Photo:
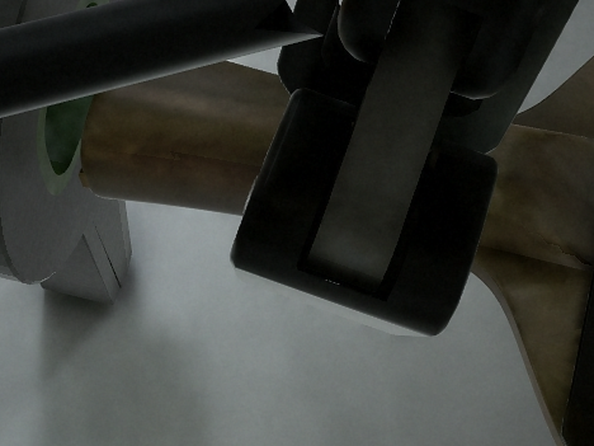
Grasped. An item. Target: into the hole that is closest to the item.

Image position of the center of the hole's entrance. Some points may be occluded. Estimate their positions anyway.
(77, 89)
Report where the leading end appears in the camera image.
(107, 112)
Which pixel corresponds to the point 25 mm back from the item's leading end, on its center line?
(224, 136)
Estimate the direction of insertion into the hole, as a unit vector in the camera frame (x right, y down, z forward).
[-0.97, -0.23, 0.12]
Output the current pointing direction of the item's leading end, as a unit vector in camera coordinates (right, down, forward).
[-0.96, -0.22, 0.16]
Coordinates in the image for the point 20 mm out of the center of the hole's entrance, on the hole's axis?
(169, 109)
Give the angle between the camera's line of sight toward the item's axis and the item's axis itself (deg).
71.9°
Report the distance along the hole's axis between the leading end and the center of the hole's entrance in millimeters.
9 mm
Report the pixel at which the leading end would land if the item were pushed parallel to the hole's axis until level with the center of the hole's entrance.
(68, 103)
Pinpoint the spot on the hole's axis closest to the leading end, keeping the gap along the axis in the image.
(115, 97)
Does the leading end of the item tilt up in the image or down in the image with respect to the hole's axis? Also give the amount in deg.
Down, 0.6°
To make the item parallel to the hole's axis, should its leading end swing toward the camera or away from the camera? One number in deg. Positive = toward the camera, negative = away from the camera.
2.3
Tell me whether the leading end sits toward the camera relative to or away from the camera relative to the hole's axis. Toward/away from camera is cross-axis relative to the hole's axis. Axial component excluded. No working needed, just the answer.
Toward
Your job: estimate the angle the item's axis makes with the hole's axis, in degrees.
2.3°
